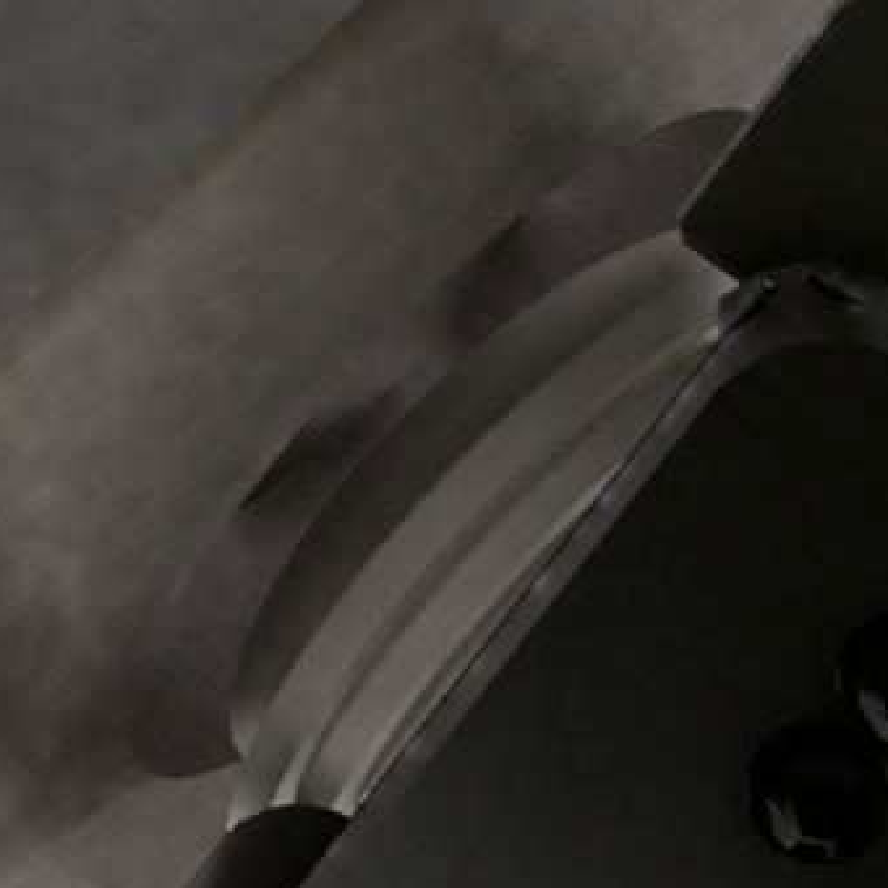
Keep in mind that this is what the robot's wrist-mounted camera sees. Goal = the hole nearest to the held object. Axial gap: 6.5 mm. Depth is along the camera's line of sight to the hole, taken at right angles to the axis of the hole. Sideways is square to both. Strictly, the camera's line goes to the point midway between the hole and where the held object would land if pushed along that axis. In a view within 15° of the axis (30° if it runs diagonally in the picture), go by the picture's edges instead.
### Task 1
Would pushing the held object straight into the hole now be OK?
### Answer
No. Swing the held object's rear end 8° further from the camera, pivoting on its leading end. Shift the held object 0.7 mm toward the top of the picture and 3.7 mm nearer to the camera. Then slide it straight in.
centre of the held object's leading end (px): (527, 508)
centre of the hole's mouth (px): (478, 451)
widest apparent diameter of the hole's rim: 895 px
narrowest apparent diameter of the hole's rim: 241 px
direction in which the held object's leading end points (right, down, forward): [-0.67, -0.60, 0.45]
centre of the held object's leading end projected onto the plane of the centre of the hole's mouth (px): (481, 463)
